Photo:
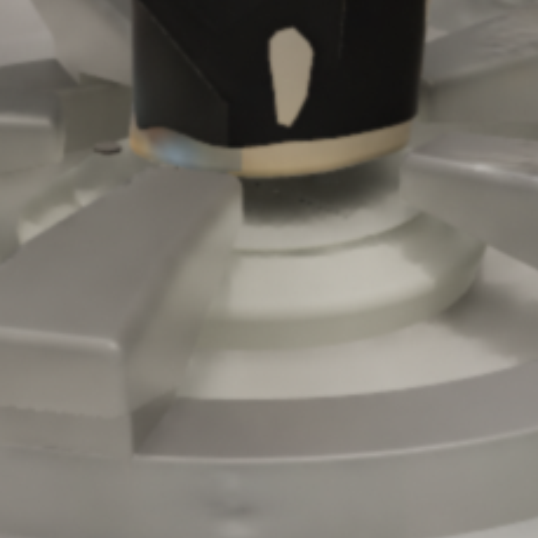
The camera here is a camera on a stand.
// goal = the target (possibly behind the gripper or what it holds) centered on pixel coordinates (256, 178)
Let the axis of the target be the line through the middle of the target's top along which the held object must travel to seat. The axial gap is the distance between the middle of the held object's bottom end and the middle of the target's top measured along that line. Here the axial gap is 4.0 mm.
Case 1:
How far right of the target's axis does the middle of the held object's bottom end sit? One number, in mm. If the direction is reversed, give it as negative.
+1.8

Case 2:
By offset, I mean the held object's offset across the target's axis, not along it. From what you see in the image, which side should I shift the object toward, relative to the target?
The left

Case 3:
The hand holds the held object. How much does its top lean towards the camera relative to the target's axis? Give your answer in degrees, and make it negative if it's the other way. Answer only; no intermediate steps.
-7

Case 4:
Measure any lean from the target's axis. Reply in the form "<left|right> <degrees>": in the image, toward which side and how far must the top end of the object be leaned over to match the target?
right 3

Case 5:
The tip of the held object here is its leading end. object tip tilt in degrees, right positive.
3
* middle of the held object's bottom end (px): (271, 149)
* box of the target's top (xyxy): [72, 119, 437, 247]
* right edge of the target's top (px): (438, 179)
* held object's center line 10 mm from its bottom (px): (266, 64)
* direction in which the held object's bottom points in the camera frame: [0.01, 0.94, 0.34]
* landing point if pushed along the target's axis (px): (272, 181)
